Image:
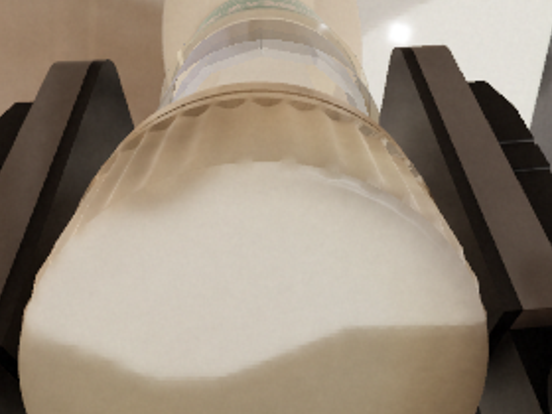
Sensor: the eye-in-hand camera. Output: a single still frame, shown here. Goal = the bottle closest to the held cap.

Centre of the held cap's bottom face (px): [260, 243]
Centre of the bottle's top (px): [269, 153]
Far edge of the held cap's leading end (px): [266, 384]
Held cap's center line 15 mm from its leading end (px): [260, 342]
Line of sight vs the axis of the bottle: 25°
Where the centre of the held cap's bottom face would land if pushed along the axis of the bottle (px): [259, 162]
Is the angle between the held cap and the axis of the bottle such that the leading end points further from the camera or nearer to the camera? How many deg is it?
Further, 1°
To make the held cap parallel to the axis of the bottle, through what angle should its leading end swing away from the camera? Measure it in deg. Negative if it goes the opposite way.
-1
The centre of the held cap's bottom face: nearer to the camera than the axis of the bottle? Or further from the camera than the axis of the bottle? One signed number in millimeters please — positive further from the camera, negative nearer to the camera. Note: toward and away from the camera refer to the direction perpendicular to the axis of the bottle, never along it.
1.5
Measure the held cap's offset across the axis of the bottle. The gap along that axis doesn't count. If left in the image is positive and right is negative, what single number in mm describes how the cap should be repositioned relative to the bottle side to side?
-1.7 mm
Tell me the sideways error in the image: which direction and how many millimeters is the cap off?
Left, 1.7 mm
